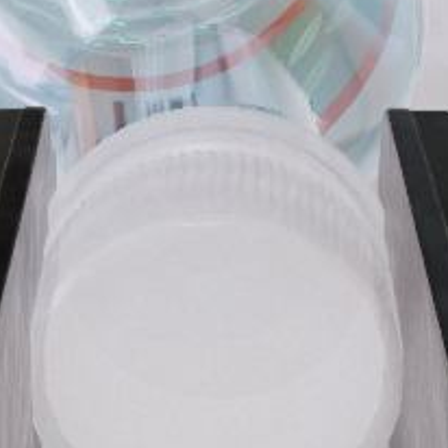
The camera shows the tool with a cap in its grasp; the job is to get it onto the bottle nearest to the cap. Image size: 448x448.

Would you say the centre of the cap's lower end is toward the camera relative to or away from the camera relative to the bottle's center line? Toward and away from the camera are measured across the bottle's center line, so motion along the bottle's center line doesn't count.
toward

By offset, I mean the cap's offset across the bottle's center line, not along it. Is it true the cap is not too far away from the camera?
Yes

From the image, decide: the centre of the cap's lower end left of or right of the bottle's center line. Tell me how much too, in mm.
right, 0.5 mm

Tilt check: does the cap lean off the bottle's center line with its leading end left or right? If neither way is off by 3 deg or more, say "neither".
right

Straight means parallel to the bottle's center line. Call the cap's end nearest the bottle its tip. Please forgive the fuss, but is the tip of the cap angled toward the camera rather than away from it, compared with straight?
No
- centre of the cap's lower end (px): x=215, y=269
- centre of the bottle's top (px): x=201, y=229
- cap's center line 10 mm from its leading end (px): x=214, y=345
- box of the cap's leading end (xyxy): [36, 105, 394, 422]
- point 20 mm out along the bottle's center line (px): x=229, y=376
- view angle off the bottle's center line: 31 deg
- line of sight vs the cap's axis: 32 deg
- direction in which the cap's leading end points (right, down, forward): [0.02, -0.27, 0.96]
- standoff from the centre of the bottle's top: 8.6 mm
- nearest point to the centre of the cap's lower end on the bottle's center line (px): x=212, y=286
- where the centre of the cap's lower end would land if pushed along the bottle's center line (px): x=204, y=213
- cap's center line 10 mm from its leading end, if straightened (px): x=230, y=346
